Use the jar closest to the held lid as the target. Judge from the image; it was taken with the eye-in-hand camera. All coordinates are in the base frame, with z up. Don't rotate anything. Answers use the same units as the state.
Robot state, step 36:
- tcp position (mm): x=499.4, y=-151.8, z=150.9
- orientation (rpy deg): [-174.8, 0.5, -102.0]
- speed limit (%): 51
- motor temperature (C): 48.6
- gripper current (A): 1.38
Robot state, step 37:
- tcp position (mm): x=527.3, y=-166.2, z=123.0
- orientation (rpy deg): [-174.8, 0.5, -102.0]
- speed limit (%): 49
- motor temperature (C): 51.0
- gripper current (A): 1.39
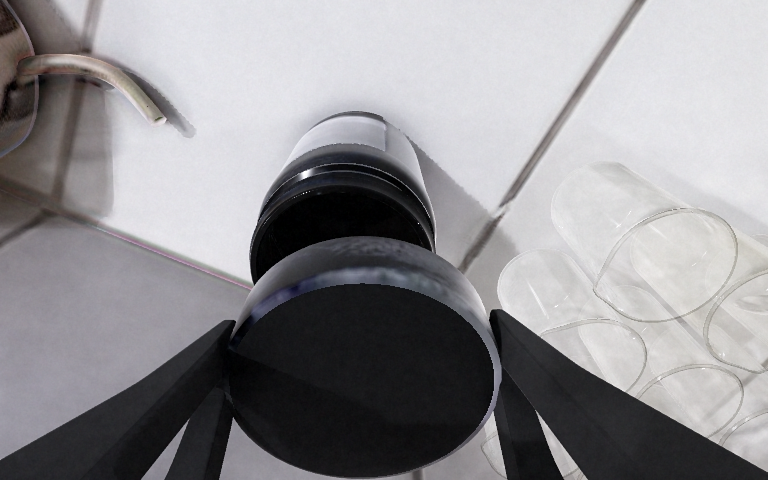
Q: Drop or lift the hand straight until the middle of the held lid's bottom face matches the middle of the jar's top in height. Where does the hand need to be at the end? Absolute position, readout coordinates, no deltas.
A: x=527.3, y=-166.2, z=94.6
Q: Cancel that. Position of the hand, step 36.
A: x=499.4, y=-151.8, z=150.9
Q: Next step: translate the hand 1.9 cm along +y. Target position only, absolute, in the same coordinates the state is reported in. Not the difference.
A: x=527.3, y=-147.2, z=123.0
